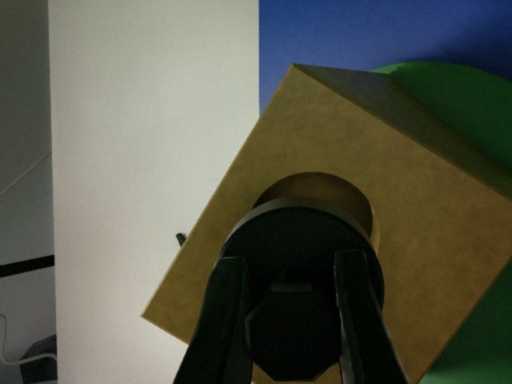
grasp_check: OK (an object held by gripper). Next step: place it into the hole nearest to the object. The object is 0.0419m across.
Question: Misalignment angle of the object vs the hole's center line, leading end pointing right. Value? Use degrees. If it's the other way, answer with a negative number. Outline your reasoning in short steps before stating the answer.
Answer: Leading end at [298, 272]
30 mm back along its center line: [294, 314]
If it were straight, that would be at [297, 318]
The difference has a component of 2.6 px left
At about 4.59 px/mm, that's 2.6 / 4.59 = 0.6 mm
Its back end leans asin(0.6 / 30) = 1° that way, so its leading end points right
Answer: 1

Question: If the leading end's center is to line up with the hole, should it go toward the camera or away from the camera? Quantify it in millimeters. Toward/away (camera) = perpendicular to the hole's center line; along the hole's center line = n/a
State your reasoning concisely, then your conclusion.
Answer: Leading end at [298, 272], hole at [312, 237]
Gap along the axis ≈ 32.7 mm
Pushed straight in, it lands at [298, 238]
Its miss has a component of 1.2 px away from the camera
Scale that way ≈ 3.01 px/mm
Offset = 1.2 / 3.01 = 0.4 mm
Answer: 0.4 mm toward

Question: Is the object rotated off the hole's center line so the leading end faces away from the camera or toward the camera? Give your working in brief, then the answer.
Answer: Leading end at [298, 272]
30 mm back along its center line: [294, 314]
If it were straight, that would be at [297, 318]
The difference has a component of 3.6 px toward the camera
At about 4.3 px/mm, that's 3.6 / 4.3 = 0.8 mm
Its back end leans asin(0.8 / 30) = 2° that way, so its leading end points away from the camera
Answer: away
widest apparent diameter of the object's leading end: 158 px
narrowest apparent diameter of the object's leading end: 150 px
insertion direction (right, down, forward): [0.07, -0.20, 0.98]
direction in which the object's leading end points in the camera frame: [0.09, -0.17, 0.98]
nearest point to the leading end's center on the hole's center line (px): [314, 271]
